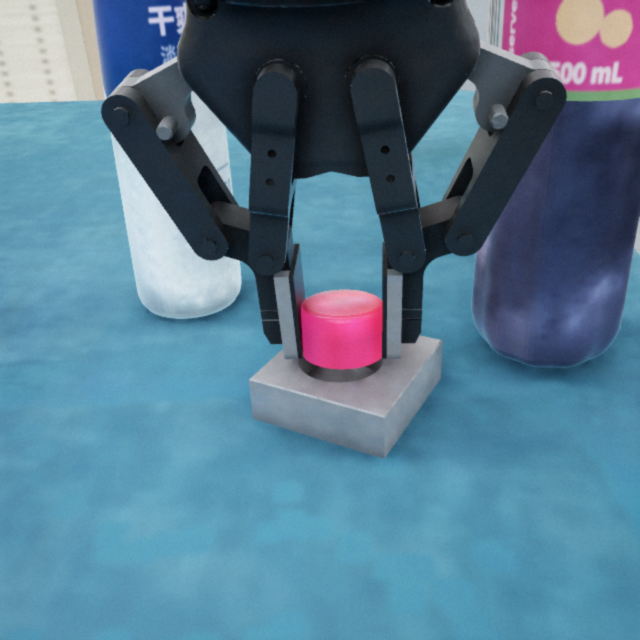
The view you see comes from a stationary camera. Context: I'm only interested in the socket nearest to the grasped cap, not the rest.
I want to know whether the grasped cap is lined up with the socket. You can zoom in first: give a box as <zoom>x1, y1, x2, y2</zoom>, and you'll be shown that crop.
<zoom>230, 250, 400, 420</zoom>
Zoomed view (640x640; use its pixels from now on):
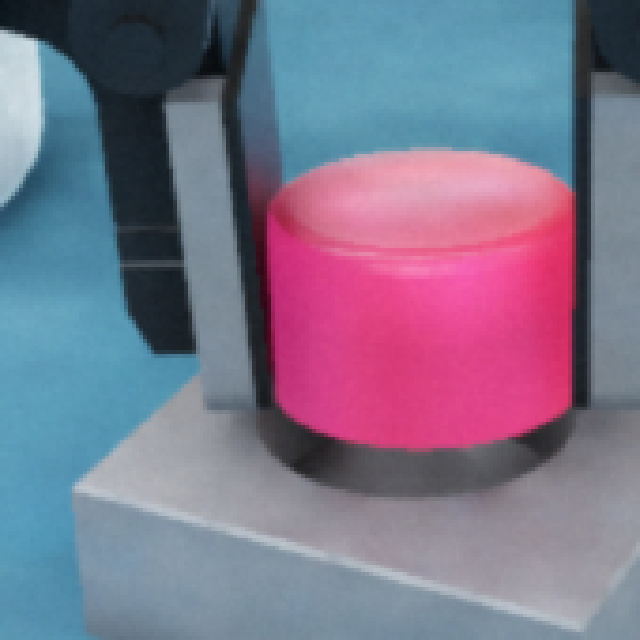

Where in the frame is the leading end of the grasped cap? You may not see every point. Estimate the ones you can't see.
(426, 381)

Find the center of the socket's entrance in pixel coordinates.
(416, 409)

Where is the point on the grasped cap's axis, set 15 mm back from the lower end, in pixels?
(423, 237)

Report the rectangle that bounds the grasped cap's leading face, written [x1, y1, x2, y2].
[273, 320, 580, 448]

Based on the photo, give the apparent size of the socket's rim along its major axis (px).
324 px

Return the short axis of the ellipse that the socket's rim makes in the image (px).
170 px

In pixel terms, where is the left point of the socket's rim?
(254, 413)

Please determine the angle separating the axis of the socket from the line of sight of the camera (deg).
58°

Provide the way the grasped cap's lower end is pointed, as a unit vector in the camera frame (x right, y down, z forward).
[0.03, 0.93, 0.38]

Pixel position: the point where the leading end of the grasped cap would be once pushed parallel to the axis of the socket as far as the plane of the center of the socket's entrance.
(427, 420)

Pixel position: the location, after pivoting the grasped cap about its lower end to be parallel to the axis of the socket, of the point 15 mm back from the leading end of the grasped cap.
(423, 244)

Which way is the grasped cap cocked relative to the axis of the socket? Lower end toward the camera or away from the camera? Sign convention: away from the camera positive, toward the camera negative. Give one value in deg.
-6

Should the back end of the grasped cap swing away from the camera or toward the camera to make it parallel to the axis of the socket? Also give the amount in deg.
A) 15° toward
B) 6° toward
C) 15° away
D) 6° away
B

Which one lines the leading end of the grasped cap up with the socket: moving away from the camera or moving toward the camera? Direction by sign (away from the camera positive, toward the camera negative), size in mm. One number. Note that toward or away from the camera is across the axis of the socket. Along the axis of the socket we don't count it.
2

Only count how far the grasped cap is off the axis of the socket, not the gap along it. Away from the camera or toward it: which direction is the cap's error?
Toward the camera.
